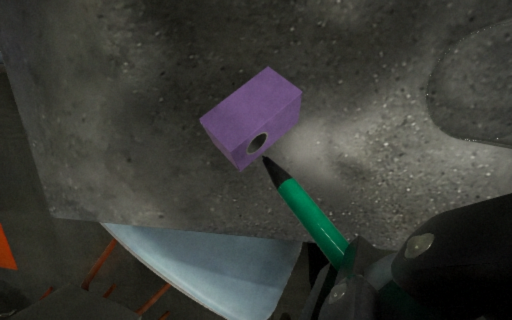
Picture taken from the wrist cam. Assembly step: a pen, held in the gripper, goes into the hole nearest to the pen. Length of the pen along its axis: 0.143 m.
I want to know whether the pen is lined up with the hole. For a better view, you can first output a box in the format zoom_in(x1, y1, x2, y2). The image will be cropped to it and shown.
zoom_in(200, 110, 300, 210)
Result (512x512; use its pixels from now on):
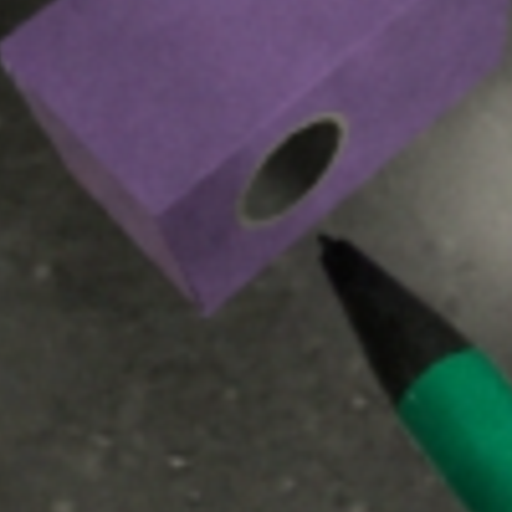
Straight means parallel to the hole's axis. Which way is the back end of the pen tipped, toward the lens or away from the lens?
Toward the lens
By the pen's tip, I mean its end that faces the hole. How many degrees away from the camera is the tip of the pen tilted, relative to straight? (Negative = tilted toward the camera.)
18°
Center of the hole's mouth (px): (292, 171)
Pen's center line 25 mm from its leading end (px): (449, 396)
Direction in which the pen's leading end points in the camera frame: [-0.47, -0.63, 0.62]
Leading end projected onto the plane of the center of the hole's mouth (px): (273, 189)
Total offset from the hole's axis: 0.29 cm
